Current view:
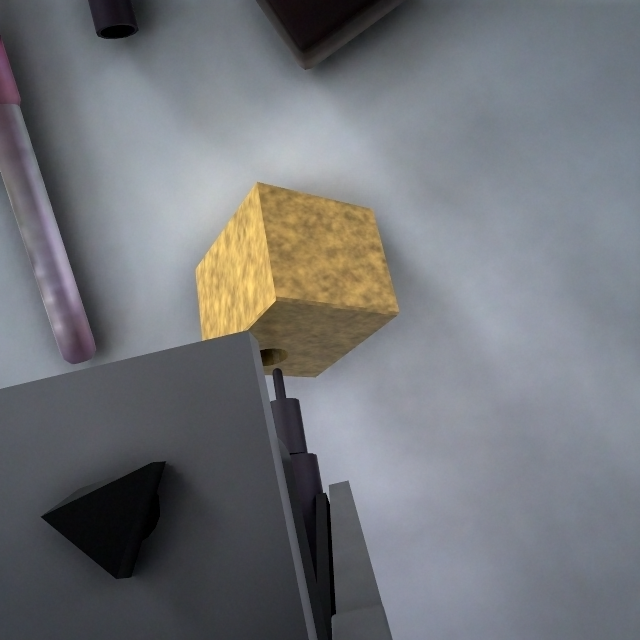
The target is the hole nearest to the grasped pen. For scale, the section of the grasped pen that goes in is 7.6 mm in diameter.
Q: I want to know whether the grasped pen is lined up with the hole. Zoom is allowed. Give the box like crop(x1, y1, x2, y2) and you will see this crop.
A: crop(200, 320, 350, 470)
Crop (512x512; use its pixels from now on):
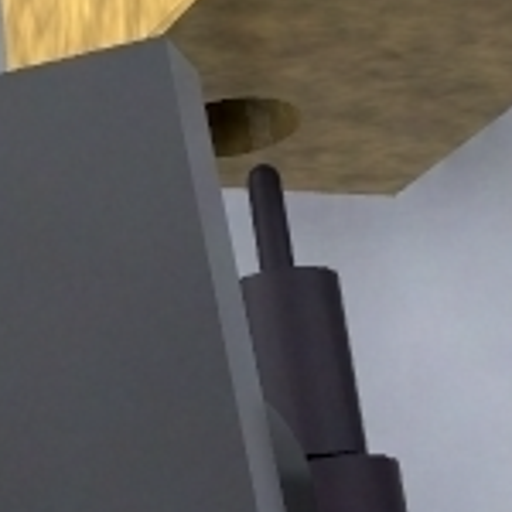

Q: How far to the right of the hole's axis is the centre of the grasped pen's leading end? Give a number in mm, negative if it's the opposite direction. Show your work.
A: Leading end at [261, 165], hole at [228, 128]
Gap along the axis ≈ 2.9 mm
Pushed straight in, it lands at [255, 124]
Its miss has a component of 26.6 px right
Scale that way ≈ 15.18 px/mm
Offset = 26.6 / 15.18 = 1.8 mm
Answer: +1.8

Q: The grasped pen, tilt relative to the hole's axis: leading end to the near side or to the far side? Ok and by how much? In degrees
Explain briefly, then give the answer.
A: If it were straight, the grasped pen would be seen about 69° from end-on
It's seen about 70° from end-on
Its tail end leans 70 - 69 = 1° to the far side, so its leading end points to the near side
Answer: Near side, 1 deg

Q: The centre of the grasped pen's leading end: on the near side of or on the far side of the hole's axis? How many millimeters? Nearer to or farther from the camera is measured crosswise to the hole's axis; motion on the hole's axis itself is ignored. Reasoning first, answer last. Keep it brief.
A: Leading end at [261, 165], hole at [228, 128]
Gap along the axis ≈ 2.9 mm
Pushed straight in, it lands at [255, 124]
Its miss has a component of 0.4 px to the far side
Scale that way ≈ 5.82 px/mm
Offset = 0.4 / 5.82 = 0.1 mm
Answer: Far side, 0.1 mm

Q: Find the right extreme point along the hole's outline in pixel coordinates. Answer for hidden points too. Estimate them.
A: [302, 117]

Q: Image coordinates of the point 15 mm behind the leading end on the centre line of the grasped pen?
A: [295, 388]

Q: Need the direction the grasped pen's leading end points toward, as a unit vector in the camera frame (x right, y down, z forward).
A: [-0.17, -0.90, 0.40]

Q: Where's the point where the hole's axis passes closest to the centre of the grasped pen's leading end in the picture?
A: [234, 168]
